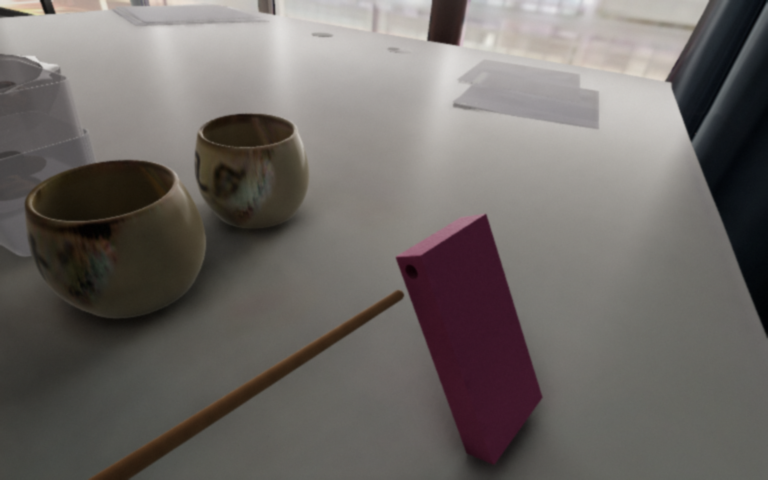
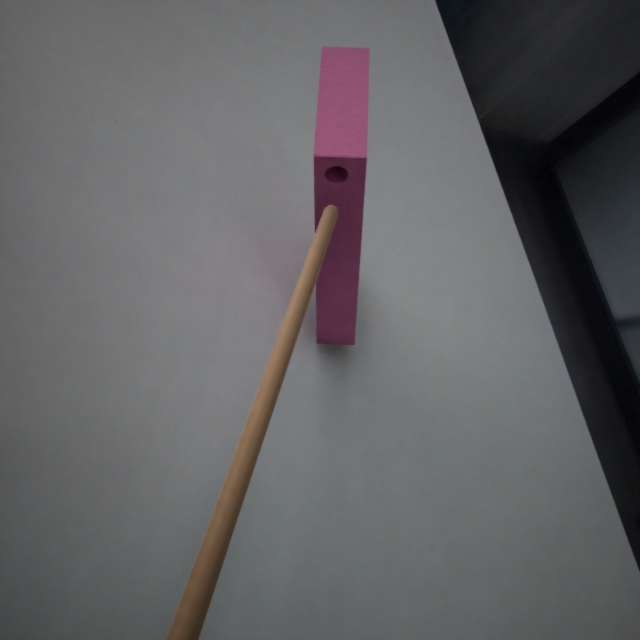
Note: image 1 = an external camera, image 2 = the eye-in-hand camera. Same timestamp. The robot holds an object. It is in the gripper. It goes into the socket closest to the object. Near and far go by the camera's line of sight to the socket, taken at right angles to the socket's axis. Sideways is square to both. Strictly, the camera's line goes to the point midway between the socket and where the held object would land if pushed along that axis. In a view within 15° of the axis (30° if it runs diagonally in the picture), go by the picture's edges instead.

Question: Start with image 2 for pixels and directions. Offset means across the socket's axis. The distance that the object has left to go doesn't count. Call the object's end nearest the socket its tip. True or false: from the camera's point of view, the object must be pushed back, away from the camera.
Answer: False
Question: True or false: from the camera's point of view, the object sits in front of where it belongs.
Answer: False
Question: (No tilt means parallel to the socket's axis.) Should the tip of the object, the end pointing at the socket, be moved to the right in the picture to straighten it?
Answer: No
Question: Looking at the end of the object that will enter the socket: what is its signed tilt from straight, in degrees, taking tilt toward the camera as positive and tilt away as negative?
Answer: 4°
